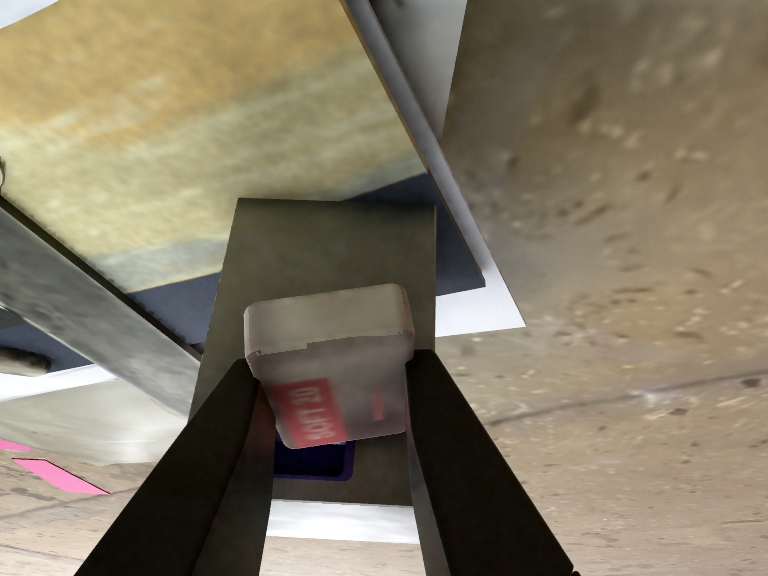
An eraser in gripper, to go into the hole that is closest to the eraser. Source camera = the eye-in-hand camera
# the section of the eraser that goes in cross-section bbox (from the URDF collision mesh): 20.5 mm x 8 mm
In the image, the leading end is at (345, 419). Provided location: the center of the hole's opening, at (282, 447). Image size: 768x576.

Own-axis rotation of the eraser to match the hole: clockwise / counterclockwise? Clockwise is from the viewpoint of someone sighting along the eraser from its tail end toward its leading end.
Clockwise

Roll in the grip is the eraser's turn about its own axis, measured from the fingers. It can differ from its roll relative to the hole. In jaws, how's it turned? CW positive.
-6°

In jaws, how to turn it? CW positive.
+6°

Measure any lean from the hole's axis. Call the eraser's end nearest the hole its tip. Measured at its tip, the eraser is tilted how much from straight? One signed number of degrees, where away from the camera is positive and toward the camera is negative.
-3°
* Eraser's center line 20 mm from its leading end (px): (335, 361)
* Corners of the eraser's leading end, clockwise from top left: (282, 406), (402, 388), (410, 433), (285, 452)
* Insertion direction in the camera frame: [0.01, 0.53, 0.85]
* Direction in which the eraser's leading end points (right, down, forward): [0.02, 0.57, 0.82]
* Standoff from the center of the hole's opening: 6.9 mm
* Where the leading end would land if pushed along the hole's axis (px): (348, 434)
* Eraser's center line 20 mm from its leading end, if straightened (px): (337, 367)
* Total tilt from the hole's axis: 3 degrees
